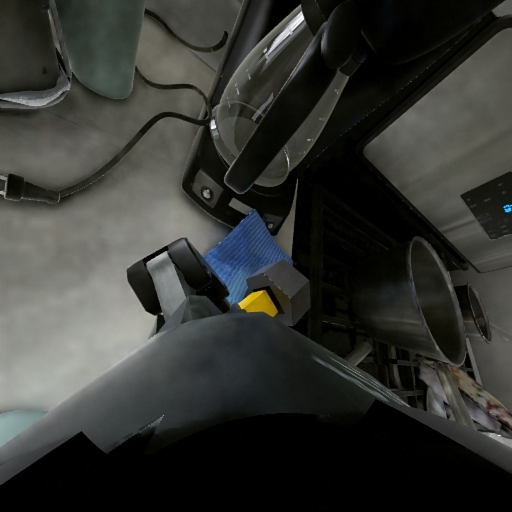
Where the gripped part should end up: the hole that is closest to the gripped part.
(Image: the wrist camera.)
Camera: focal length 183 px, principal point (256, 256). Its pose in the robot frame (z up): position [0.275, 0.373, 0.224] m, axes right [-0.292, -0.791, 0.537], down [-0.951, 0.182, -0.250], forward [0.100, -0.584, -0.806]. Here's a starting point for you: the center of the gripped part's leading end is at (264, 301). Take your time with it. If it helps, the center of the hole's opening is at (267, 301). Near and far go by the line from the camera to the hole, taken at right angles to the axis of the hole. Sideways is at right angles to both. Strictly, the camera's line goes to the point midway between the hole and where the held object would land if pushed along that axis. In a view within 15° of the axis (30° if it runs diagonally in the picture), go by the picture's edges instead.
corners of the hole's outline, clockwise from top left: (252, 289), (269, 285), (285, 314), (266, 314)
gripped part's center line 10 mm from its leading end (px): (258, 307)
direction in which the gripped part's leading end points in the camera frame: [0.69, -0.43, 0.59]
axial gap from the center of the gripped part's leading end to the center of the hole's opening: 0 mm
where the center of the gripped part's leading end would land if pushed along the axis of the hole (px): (264, 301)
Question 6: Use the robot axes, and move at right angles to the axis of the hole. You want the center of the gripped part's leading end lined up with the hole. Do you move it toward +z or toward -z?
+z
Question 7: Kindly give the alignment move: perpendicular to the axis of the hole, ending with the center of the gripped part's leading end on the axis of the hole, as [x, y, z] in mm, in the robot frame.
[0.4, 0.1, 5.6]
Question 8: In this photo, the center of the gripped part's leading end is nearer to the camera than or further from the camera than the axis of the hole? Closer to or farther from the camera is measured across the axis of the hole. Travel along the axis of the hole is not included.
further
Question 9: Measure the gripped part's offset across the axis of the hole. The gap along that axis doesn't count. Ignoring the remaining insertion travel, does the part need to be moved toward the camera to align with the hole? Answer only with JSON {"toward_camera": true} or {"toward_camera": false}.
{"toward_camera": true}
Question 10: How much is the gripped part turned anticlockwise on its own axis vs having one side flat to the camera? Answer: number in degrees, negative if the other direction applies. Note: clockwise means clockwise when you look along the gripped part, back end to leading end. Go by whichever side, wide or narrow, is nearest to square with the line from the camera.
-17
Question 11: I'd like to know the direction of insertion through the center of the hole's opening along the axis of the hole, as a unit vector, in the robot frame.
[0.26, -0.97, 0.00]
